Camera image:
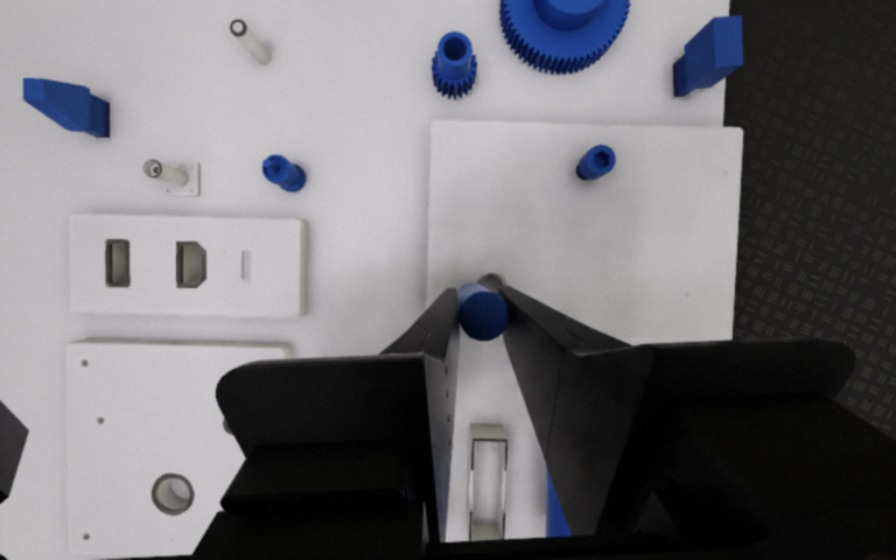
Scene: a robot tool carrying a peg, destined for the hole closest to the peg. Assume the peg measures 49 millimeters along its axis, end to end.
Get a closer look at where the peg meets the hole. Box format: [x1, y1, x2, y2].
[420, 230, 560, 370]
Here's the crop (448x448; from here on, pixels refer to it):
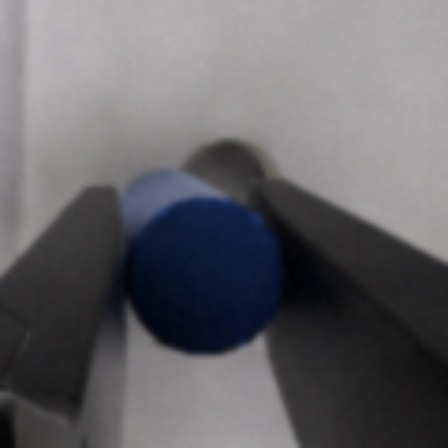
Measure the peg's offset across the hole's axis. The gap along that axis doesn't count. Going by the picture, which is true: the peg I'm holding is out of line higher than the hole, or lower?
lower
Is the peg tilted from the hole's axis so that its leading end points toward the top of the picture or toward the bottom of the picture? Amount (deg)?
Up, 1°
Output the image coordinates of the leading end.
(165, 221)
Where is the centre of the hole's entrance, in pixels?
(229, 195)
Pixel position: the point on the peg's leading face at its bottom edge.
(165, 273)
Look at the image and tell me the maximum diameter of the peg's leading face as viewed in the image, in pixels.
106 px
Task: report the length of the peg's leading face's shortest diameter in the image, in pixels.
104 px
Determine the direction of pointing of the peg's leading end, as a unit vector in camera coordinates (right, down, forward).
[0.00, -0.05, 1.00]
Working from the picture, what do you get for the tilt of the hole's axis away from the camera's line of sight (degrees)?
9°
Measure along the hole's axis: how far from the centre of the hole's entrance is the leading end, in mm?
Unclear when looking along the axis: roughly 0 to 10 mm. A look from the side would settle it.
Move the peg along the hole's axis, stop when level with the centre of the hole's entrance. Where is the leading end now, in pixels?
(165, 220)
